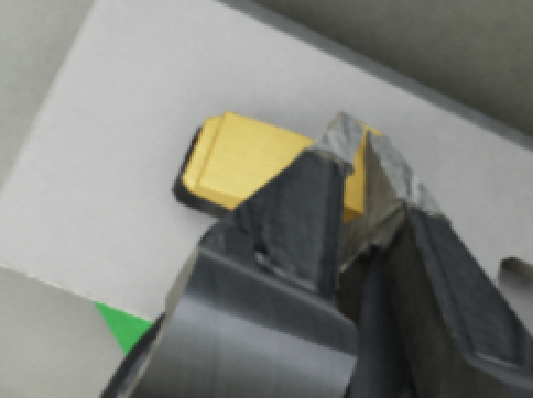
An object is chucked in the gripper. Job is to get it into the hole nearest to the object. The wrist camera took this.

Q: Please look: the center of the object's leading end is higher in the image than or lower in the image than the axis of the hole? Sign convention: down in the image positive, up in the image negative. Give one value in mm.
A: -0.2

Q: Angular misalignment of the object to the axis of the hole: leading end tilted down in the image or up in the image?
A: down

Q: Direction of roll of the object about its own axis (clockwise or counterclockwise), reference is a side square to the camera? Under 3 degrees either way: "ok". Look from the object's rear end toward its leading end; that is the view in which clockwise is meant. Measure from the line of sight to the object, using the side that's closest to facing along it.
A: counterclockwise

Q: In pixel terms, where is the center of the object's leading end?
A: (265, 182)

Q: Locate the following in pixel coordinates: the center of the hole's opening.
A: (256, 188)

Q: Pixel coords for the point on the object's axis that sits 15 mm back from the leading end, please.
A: (294, 155)

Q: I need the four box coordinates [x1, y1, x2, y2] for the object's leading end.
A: [178, 114, 344, 250]

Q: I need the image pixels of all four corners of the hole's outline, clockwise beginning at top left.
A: (201, 119), (339, 180), (312, 257), (167, 198)

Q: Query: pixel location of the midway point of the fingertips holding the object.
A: (349, 158)

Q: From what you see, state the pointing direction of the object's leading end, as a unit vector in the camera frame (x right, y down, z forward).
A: [-0.39, 0.35, 0.85]

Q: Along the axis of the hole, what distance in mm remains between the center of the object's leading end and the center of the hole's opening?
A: 8.1 mm

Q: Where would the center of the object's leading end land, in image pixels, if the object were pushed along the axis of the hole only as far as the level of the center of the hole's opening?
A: (256, 188)

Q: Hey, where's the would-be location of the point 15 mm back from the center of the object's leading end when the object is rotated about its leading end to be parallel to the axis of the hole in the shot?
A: (285, 169)
